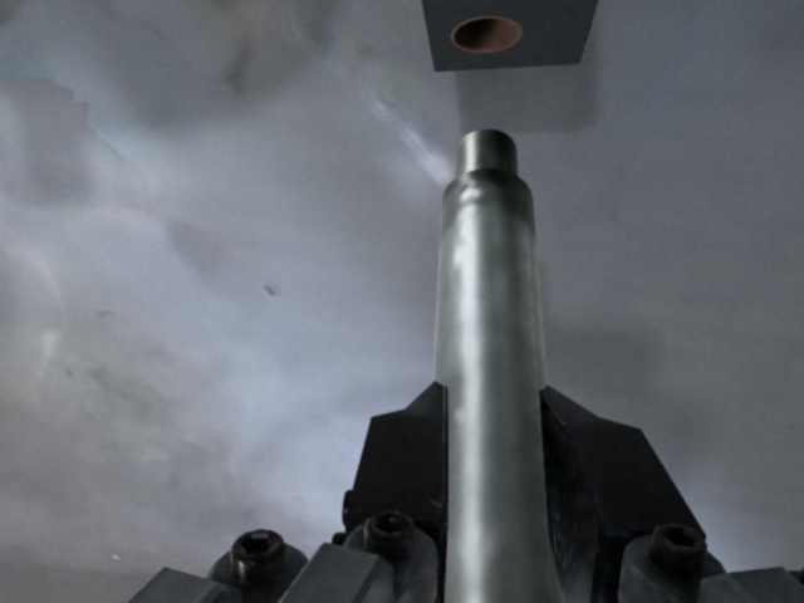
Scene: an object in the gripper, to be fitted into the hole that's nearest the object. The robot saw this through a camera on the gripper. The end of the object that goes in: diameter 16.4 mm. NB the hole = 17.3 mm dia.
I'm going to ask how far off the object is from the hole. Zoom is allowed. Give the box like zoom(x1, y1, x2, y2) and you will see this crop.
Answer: zoom(180, 0, 680, 500)
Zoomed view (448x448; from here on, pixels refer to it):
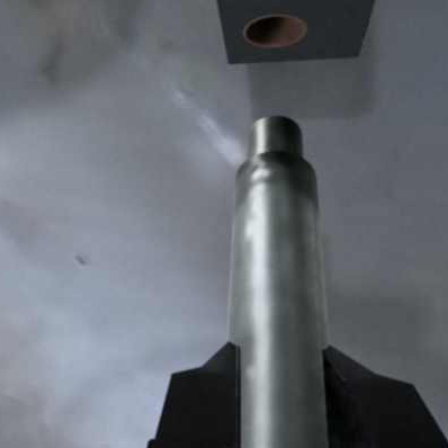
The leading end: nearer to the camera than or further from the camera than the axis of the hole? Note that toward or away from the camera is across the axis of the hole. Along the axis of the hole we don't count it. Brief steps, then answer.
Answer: Leading end at [274, 137], hole at [274, 31]
Gap along the axis ≈ 32.8 mm
Pushed straight in, it lands at [274, 34]
Its miss has a component of 2.5 px further from the camera
Scale that way ≈ 1.67 px/mm
Offset = 2.5 / 1.67 = 1.5 mm
Final answer: Further
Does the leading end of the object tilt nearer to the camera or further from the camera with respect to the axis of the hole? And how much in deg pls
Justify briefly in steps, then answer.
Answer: If it were straight, the object would be seen about 71° from end-on
It's seen about 40° from end-on
Its rear end leans 71 - 40 = 31° nearer to the camera, so its leading end points further from the camera
Final answer: Further, 31°
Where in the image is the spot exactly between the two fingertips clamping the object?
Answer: [276, 350]
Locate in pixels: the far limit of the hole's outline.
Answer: [274, 45]
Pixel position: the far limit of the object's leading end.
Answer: [274, 158]
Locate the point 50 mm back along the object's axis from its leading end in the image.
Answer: [276, 269]
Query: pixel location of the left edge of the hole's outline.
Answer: [245, 33]
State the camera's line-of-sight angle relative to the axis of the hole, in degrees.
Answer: 62°
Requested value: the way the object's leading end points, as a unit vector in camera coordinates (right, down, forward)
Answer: [0.07, -0.80, 0.60]
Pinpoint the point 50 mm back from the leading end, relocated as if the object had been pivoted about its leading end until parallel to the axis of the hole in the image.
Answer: [275, 303]
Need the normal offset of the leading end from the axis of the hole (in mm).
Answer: 1.5 mm
